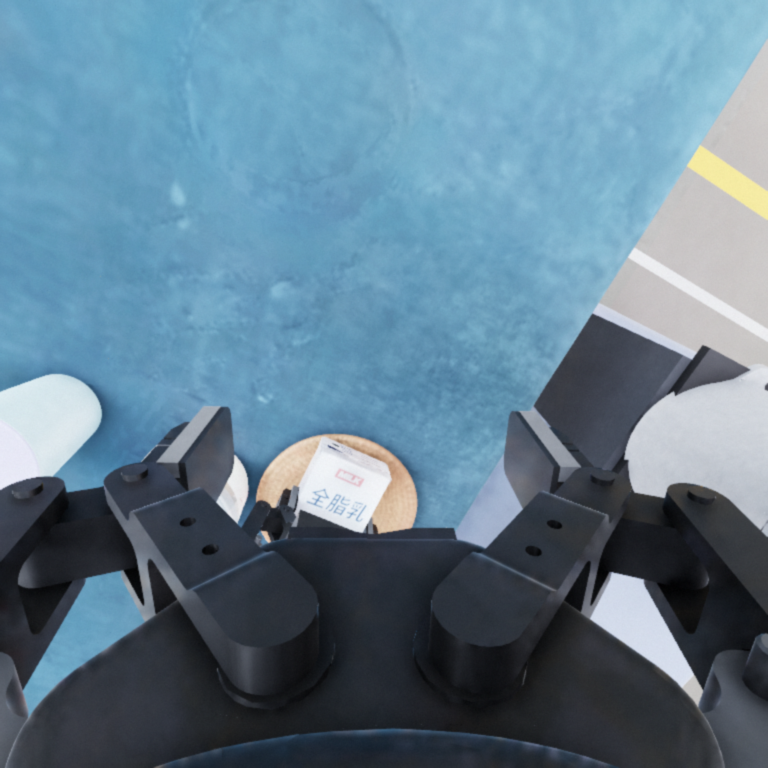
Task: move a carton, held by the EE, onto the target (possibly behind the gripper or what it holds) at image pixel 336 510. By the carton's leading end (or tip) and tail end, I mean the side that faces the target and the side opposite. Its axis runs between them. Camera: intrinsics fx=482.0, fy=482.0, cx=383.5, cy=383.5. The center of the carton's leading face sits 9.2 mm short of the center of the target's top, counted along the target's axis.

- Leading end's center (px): (329, 498)
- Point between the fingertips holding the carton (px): (328, 510)
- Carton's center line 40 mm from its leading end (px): (329, 520)
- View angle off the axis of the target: 35 deg
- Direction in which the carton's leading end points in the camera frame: [-0.10, -0.22, 0.97]
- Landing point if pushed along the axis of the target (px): (330, 493)
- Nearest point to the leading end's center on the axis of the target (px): (335, 516)
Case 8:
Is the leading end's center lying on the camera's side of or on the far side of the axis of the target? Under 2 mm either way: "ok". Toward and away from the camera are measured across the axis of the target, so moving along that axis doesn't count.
Camera's side
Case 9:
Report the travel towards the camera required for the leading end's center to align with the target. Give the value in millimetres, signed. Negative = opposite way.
-18
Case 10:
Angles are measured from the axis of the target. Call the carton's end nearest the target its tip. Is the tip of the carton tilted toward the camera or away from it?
away
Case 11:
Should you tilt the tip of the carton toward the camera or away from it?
toward
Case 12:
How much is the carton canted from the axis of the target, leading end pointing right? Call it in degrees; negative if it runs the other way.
-3
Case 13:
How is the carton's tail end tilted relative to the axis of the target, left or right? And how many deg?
Right, 3 deg
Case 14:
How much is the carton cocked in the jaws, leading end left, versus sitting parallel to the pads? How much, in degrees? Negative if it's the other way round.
0
